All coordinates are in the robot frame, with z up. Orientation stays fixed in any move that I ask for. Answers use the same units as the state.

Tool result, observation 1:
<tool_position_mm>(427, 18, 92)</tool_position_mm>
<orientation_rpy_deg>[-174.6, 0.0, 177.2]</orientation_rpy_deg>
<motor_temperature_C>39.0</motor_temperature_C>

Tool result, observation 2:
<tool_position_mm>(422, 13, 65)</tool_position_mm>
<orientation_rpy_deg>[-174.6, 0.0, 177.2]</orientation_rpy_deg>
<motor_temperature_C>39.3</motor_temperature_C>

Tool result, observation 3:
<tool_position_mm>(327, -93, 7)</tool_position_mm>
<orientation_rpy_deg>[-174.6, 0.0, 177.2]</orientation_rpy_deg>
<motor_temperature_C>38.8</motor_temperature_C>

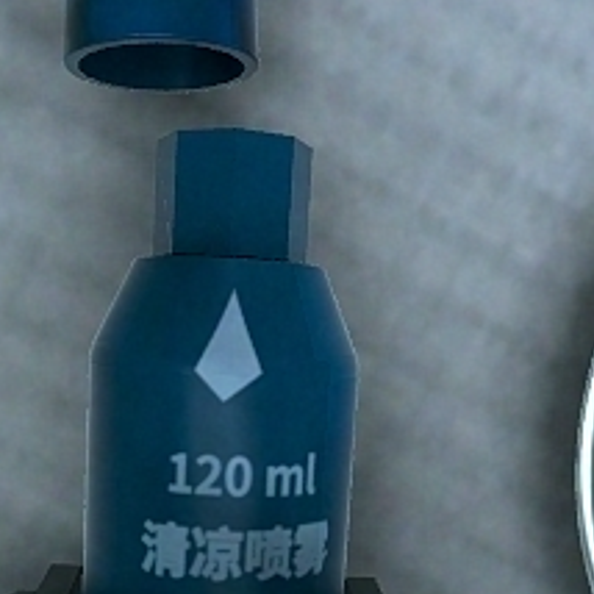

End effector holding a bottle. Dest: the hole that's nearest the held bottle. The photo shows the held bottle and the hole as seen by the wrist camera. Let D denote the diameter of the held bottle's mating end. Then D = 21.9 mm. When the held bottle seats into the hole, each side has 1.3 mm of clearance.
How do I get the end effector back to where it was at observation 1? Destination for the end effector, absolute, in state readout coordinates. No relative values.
(427, 18, 92)
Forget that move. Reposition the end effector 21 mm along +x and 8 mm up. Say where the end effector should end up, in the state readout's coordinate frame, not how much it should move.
(348, -93, 15)
